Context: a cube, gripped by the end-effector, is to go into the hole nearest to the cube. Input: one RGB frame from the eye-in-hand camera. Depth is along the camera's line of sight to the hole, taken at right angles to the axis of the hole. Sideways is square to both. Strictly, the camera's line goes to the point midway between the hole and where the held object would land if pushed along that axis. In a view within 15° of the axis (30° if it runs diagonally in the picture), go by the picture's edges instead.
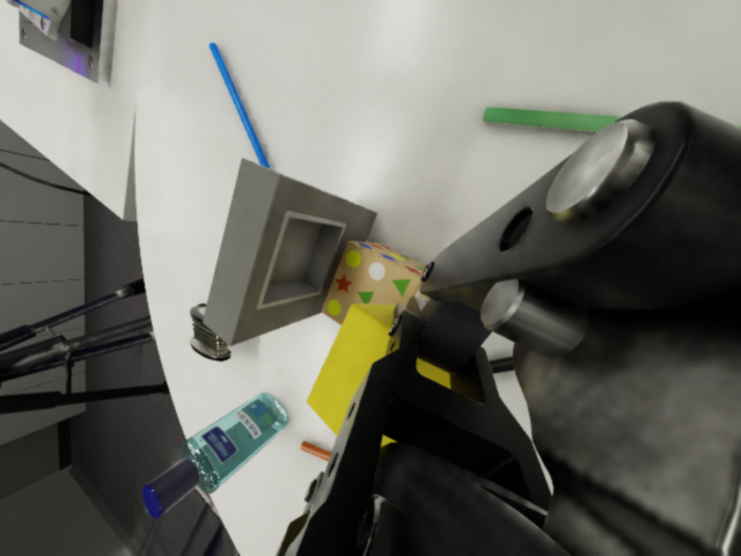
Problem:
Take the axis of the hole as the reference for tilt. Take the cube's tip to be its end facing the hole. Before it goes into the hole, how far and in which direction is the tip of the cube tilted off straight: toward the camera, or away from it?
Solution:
10° away from the camera

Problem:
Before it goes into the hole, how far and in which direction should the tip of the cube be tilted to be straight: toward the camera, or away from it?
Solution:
10° toward the camera

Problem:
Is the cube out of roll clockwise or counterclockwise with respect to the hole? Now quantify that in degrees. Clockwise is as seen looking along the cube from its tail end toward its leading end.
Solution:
7° clockwise

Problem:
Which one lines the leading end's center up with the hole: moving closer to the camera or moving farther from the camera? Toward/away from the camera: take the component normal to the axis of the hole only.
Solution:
Farther

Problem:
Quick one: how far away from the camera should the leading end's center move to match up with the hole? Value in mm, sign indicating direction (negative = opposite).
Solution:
3.0
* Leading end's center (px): (358, 345)
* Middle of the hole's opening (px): (306, 261)
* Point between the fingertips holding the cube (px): (391, 362)
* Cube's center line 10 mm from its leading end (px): (373, 357)
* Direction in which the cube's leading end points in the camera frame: [-0.76, -0.43, 0.49]
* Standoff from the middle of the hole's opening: 56.1 mm
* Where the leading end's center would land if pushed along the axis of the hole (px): (281, 293)
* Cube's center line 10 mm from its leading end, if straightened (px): (375, 356)
